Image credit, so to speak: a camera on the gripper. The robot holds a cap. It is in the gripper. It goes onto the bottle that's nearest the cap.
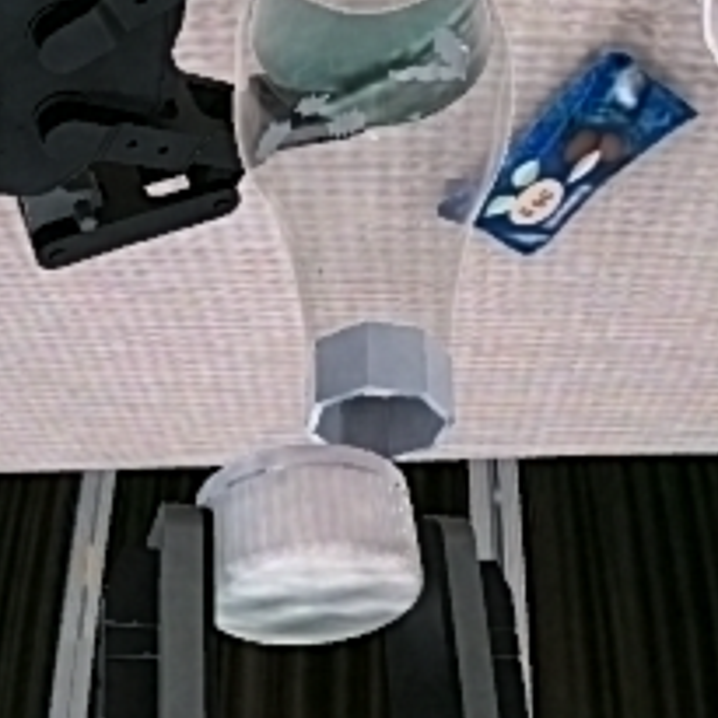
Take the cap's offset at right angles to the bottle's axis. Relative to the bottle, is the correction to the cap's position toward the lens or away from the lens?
Away from the lens
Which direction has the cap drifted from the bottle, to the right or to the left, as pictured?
It has drifted to the left.
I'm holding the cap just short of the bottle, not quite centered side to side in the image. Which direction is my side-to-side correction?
Rightward.
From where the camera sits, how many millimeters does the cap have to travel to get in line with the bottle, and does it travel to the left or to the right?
12.2 mm, to the right
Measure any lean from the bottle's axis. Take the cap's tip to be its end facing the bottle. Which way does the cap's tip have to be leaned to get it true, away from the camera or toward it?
Toward
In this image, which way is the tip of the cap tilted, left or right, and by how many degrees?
Left, 7.0 degrees
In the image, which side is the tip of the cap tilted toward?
Left
